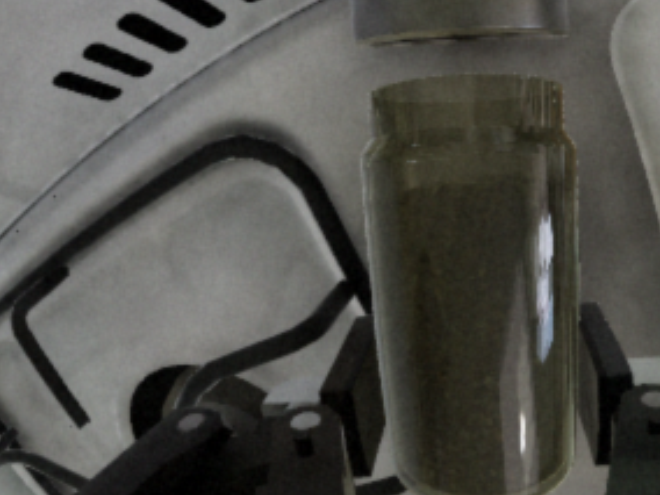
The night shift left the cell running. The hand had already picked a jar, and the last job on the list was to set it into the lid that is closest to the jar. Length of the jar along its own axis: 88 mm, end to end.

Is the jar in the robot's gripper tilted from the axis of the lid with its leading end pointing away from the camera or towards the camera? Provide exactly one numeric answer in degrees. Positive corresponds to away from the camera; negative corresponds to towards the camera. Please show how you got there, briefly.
If it were straight, the jar would be seen about 93° from end-on
It's seen about 81° from end-on
Its back end leans 93 - 81 = 12° towards the camera, so its leading end points away from the camera
Answer: 12
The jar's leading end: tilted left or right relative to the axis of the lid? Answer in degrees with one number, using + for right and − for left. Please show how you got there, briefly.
Leading end at (464, 89)
50 mm back along its center line: (476, 320)
If it were straight, that would be at (476, 302)
The difference has a component of 1.1 px left
At about 4.34 px/mm, that's 1.1 / 4.34 = 0.3 mm
Its back end leans asin(0.3 / 50) = 0° that way
Answer: 0
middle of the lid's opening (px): (460, 38)
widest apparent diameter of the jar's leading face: 194 px
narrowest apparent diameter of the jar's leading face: 30 px
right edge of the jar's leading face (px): (560, 87)
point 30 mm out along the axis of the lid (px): (467, 171)
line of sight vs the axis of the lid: 88 degrees
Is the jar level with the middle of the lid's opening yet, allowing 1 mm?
no
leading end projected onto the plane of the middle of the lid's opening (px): (461, 37)
